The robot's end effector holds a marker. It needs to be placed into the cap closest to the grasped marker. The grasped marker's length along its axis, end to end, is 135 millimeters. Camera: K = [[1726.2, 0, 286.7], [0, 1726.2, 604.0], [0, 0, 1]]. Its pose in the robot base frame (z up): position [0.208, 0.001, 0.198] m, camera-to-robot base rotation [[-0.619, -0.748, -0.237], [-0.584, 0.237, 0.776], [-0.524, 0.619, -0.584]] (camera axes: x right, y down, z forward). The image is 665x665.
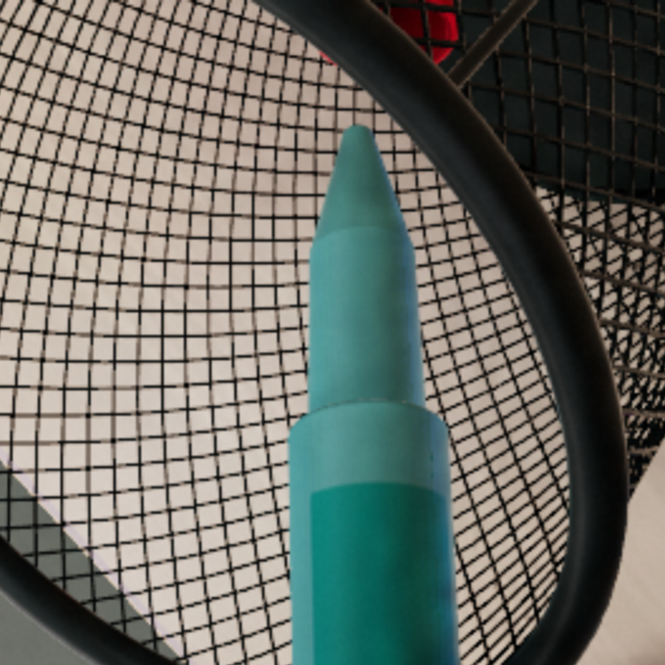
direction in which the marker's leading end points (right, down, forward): [-0.02, -0.95, 0.32]
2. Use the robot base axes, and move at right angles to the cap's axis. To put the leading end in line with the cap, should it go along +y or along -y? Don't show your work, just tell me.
-y
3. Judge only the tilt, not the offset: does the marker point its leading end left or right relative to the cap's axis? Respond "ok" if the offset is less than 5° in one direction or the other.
ok
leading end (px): (357, 130)
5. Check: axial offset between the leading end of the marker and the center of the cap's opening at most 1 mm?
no
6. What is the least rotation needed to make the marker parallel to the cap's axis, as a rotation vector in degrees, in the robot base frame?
[-2, 3, -1]
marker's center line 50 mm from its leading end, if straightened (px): (337, 570)
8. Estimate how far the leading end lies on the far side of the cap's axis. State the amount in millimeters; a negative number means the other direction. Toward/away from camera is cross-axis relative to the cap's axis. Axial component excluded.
0
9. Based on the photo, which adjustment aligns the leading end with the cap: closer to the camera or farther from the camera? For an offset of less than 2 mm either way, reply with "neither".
neither
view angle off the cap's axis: 52.4°
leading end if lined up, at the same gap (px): (379, 131)
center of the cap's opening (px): (383, 33)
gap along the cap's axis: 12 mm
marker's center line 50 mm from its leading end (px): (372, 572)
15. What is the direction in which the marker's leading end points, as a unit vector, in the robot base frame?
[0.64, 0.03, -0.77]
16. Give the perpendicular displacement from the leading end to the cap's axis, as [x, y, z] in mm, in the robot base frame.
[-1.5, -1.4, -1.1]
